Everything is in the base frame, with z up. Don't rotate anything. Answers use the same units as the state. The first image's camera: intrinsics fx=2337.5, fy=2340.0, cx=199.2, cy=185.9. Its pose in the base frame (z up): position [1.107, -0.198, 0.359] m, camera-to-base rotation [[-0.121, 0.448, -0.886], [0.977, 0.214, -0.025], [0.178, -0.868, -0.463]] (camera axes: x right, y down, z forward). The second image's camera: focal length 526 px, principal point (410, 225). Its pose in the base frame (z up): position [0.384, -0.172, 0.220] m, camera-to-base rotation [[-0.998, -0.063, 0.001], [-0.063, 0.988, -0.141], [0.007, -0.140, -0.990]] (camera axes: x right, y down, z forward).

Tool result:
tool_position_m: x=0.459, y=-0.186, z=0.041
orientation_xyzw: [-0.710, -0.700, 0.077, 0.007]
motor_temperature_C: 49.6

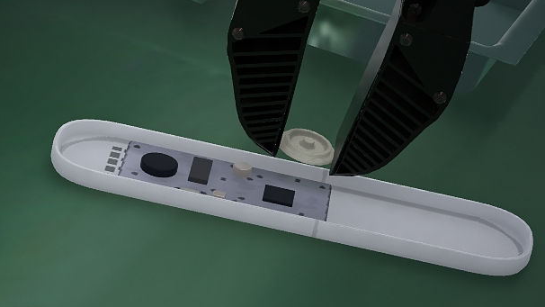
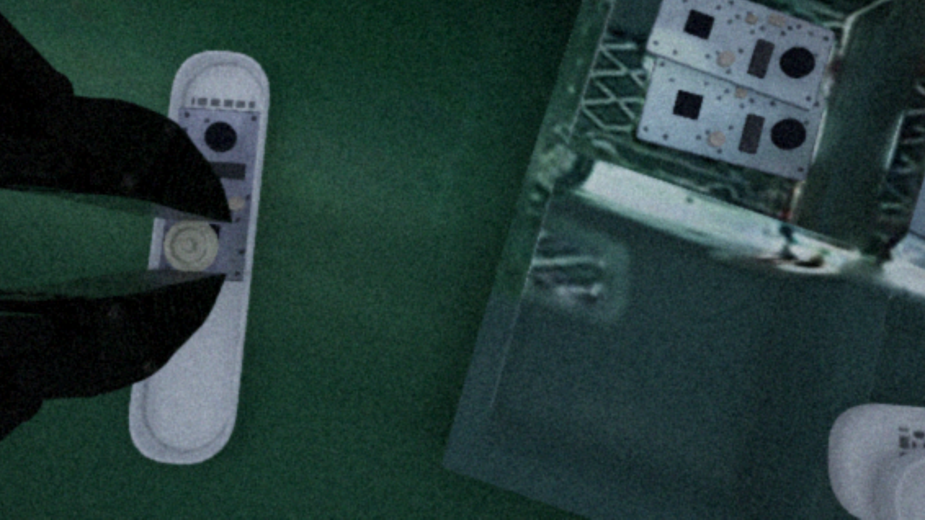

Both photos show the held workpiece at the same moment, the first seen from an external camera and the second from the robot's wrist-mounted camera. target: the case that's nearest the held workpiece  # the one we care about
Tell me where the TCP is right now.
x=0.459, y=-0.186, z=0.041
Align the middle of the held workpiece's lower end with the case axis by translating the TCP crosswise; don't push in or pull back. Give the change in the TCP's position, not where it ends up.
x=0.002, y=-0.001, z=0.000
